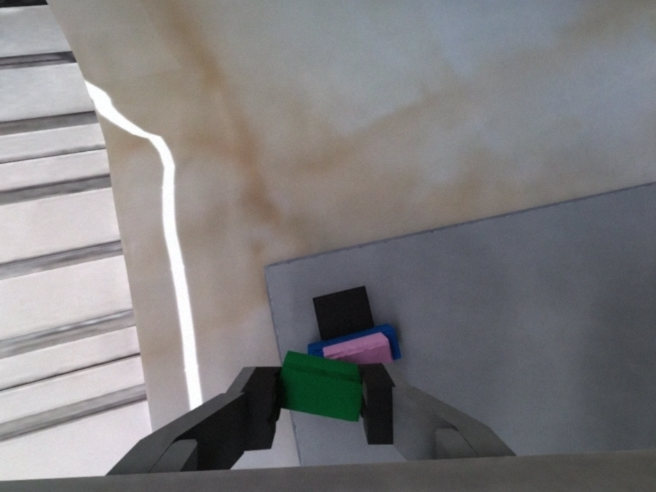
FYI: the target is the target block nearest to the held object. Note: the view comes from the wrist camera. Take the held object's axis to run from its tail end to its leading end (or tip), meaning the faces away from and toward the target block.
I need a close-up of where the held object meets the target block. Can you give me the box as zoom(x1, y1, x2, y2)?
zoom(150, 242, 400, 492)
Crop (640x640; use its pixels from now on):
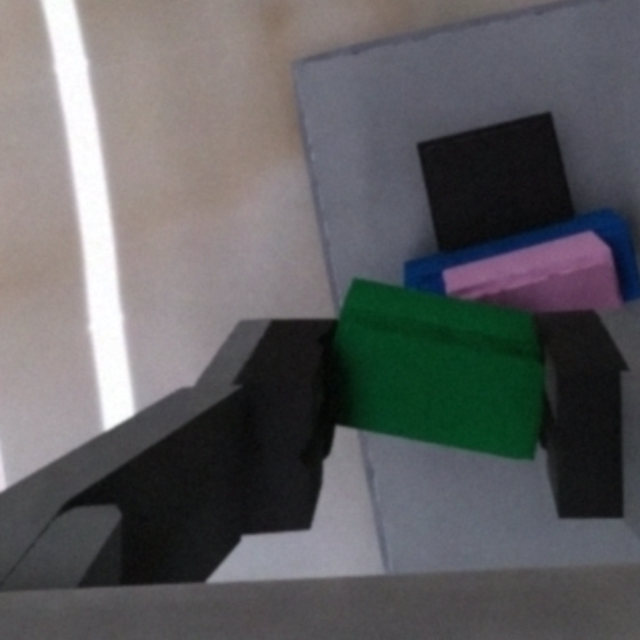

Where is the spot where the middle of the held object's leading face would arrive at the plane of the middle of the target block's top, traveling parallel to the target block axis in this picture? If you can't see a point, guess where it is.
(434, 324)

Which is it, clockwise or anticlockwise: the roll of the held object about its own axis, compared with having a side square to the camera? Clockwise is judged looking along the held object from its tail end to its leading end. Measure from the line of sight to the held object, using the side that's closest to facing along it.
Clockwise

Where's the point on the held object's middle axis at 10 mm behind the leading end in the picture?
(437, 385)

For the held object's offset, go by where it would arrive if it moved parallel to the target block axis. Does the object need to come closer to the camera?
No.

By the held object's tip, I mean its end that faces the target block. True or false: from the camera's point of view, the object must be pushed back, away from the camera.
True

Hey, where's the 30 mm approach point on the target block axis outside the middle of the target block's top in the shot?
(609, 445)

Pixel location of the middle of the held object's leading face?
(437, 345)

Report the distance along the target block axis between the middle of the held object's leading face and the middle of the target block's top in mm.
7 mm

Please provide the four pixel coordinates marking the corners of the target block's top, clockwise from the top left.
(454, 301), (610, 258), (627, 335), (470, 382)

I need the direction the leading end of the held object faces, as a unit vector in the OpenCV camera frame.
[-0.04, 0.08, 1.00]

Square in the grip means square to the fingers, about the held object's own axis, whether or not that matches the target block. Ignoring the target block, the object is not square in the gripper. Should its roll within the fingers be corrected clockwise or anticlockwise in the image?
Anticlockwise

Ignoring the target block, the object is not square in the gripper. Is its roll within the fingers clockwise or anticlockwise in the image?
Clockwise

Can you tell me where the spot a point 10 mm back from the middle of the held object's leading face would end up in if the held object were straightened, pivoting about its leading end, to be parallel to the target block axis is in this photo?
(441, 384)

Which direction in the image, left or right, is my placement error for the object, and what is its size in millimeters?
Left, 19 mm

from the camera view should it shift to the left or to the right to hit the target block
to the right

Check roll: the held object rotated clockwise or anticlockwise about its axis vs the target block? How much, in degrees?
23.7° clockwise

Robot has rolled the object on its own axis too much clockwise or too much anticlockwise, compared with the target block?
clockwise
